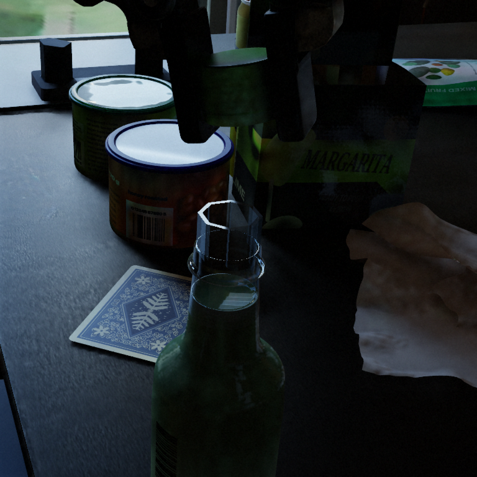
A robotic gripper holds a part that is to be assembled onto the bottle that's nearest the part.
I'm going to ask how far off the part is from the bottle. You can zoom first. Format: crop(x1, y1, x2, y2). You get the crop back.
crop(90, 40, 350, 300)
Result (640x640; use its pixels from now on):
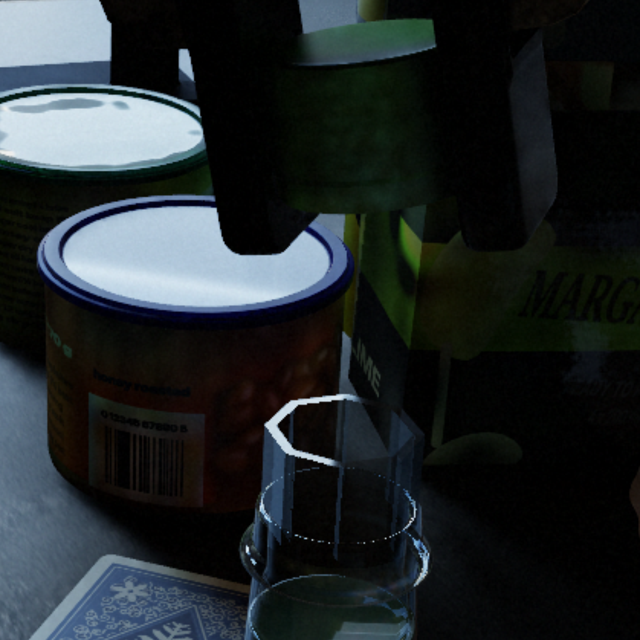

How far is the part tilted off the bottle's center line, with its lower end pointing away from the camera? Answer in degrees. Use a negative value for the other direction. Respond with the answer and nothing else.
-5

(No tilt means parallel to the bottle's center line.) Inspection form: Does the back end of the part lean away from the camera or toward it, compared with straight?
The back end leans 5° away from the camera.

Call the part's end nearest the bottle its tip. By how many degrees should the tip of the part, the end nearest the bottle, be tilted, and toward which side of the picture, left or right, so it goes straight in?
11° to the left

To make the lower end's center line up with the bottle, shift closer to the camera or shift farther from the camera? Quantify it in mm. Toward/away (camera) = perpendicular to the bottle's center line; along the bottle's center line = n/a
6.7 mm closer

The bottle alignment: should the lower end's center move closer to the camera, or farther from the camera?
closer

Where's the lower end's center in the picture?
(381,183)

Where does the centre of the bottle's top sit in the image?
(344,429)

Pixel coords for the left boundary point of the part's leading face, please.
(279,195)

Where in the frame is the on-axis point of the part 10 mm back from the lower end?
(372,104)

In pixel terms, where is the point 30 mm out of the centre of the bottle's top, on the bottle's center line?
(359,211)

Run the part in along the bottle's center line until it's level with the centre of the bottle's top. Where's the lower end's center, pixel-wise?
(365,407)
